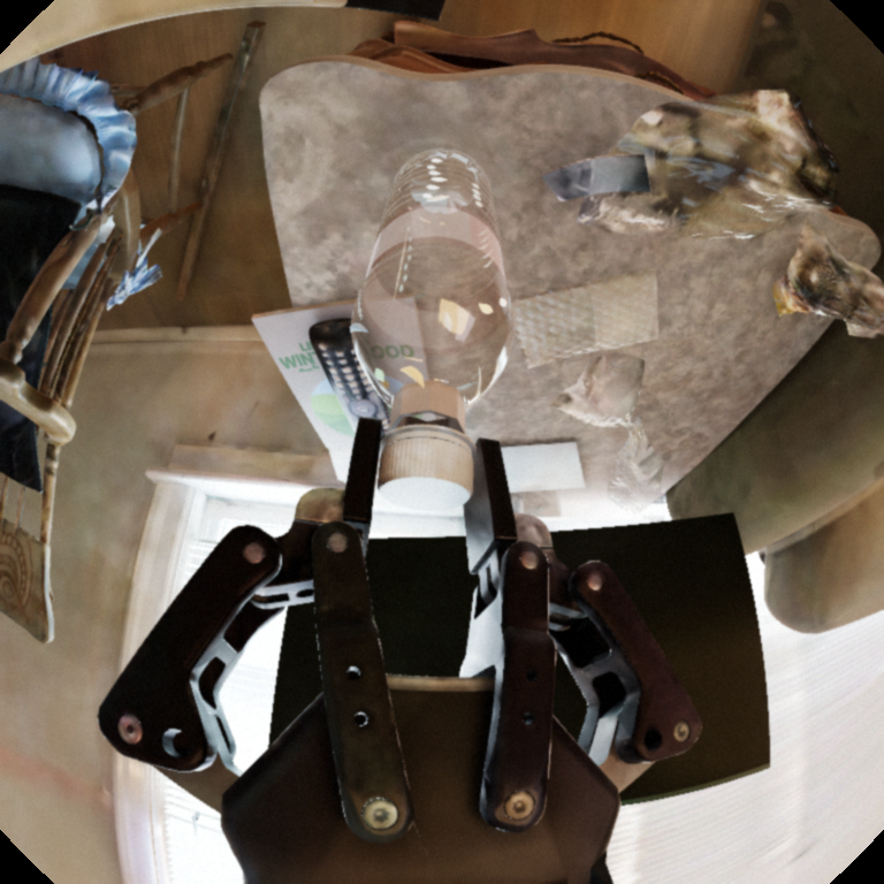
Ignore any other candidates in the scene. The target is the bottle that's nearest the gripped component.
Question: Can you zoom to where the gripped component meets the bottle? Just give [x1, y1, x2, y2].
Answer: [370, 360, 520, 510]
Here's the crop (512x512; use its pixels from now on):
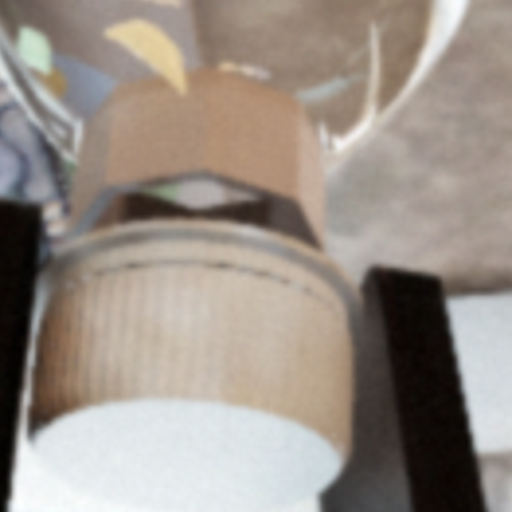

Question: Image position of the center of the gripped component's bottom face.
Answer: (196, 304)

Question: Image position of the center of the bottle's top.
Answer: (196, 246)

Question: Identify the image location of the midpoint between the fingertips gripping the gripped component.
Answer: (189, 303)

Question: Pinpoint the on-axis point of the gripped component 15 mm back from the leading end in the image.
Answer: (187, 456)

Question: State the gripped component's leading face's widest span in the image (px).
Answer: 331 px

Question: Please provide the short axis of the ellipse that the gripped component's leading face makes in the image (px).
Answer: 158 px

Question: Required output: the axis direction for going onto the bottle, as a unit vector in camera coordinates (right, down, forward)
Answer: [0.03, -0.85, 0.53]

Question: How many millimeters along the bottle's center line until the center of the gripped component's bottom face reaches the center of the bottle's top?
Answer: 6.3 mm

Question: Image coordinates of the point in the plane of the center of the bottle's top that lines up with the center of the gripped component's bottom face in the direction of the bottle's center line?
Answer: (199, 246)

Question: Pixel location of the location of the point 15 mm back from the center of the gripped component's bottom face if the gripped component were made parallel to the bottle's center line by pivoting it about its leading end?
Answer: (189, 453)

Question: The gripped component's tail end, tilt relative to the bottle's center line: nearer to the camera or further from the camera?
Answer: Further

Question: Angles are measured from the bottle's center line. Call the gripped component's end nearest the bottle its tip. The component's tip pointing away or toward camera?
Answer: toward
